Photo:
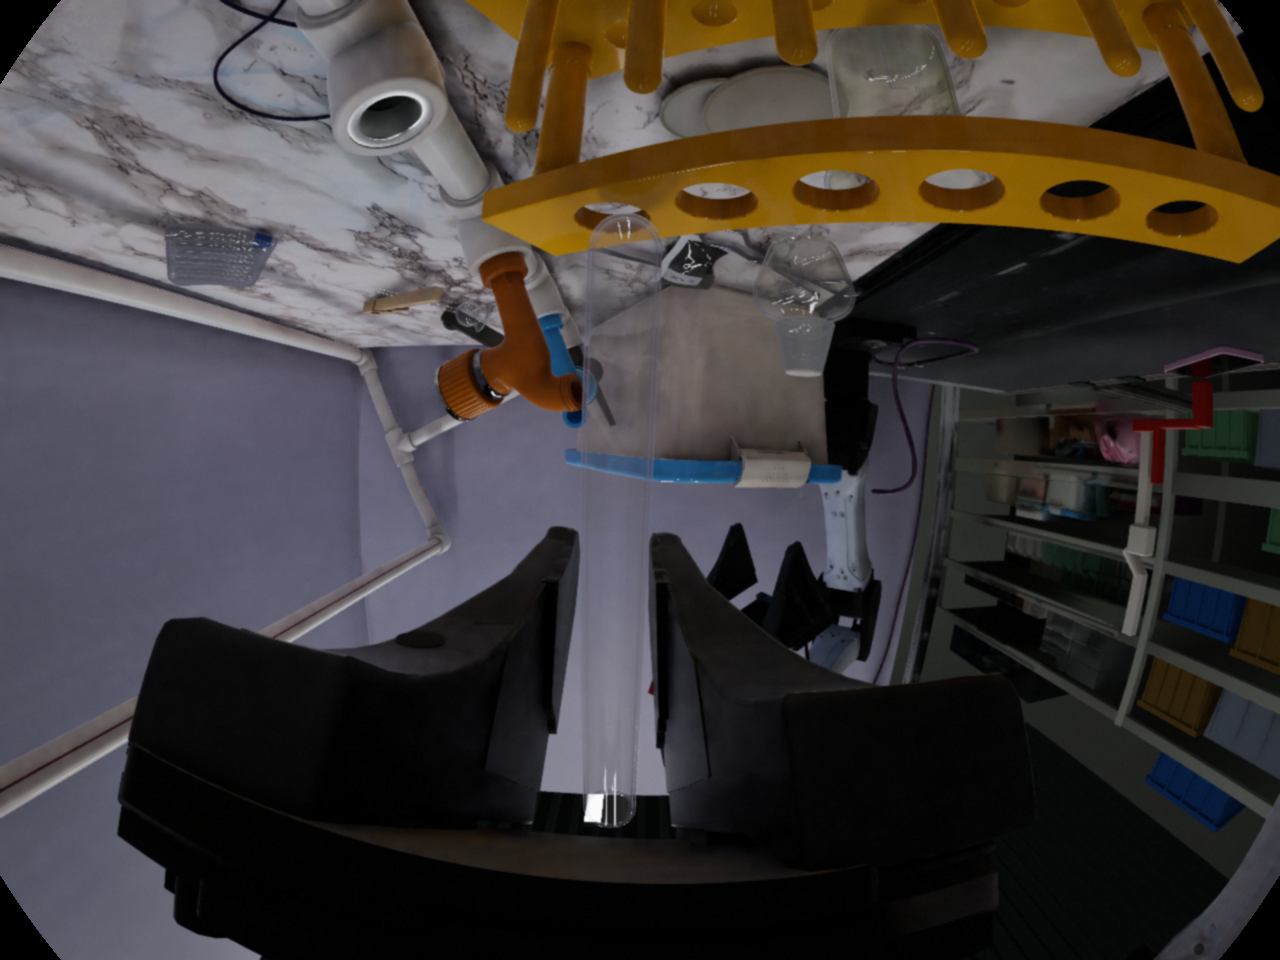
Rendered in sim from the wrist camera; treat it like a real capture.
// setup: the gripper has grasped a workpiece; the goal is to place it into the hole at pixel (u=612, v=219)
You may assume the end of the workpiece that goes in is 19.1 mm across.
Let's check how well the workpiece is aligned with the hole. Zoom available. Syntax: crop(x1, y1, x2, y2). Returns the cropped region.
crop(500, 90, 880, 470)
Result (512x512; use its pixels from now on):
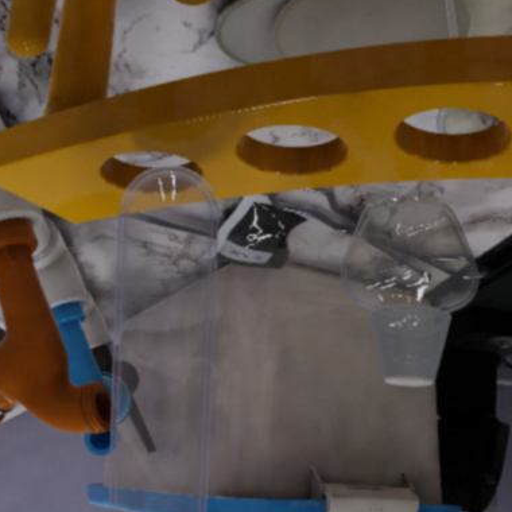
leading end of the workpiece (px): [171, 167]
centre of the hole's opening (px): [151, 174]
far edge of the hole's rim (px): [150, 193]
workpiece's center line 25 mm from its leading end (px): [165, 288]
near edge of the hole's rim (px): [152, 152]
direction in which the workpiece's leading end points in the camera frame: [0.04, -0.97, -0.22]
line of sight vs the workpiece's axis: 73°
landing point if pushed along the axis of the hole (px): [172, 149]
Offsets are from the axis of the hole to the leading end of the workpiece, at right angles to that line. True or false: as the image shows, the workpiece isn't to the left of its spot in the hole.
True
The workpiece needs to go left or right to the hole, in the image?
Left
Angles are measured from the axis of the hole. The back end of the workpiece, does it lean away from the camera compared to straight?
Yes
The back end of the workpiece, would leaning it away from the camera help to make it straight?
No
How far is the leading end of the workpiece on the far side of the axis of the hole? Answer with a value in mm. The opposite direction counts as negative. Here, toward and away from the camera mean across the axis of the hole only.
-13
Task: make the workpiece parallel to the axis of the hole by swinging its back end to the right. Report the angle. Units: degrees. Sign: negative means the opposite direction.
-1
